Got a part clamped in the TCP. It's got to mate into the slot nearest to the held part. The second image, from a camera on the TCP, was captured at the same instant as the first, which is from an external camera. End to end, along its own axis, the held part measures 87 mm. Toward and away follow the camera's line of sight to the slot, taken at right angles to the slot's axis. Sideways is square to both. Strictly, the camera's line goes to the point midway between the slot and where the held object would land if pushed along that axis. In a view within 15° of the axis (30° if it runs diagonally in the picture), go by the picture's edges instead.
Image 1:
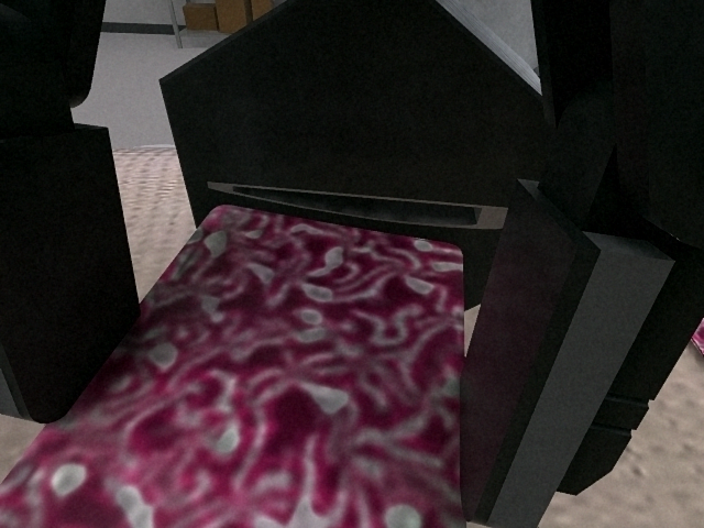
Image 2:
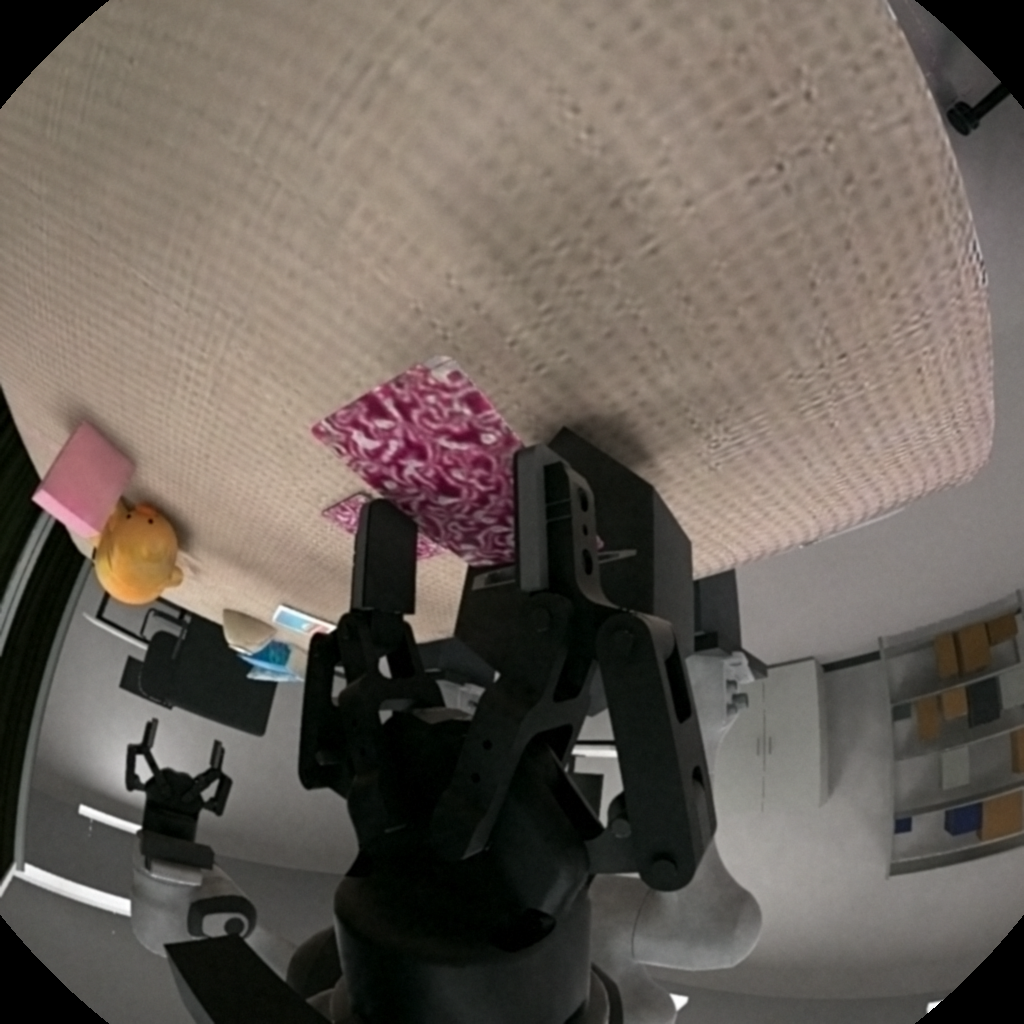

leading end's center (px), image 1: [336, 224]
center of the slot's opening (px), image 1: [353, 206]
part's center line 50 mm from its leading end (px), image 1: [257, 439]
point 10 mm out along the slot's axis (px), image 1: [348, 229]
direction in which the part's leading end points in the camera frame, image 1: [0.20, -0.68, 0.70]
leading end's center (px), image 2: [534, 558]
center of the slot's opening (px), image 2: [546, 566]
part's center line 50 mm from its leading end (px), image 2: [450, 478]
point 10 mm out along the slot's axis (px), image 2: [531, 555]
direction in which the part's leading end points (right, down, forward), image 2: [0.54, 0.55, 0.64]
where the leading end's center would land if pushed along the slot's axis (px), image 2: [551, 570]
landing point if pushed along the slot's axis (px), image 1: [343, 197]
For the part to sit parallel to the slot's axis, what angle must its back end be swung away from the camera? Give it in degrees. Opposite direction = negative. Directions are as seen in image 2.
1.2
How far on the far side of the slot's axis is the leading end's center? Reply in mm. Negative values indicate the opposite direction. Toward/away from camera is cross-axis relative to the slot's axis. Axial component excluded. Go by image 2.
-4
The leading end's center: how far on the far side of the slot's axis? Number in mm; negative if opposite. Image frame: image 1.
-2
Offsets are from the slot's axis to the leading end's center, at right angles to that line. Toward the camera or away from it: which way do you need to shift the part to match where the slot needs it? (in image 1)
Away
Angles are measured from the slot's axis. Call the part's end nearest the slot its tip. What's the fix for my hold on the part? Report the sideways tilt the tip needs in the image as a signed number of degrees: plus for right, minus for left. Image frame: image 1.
-3.3°
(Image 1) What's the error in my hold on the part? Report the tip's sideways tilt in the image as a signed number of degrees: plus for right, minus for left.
3.3°
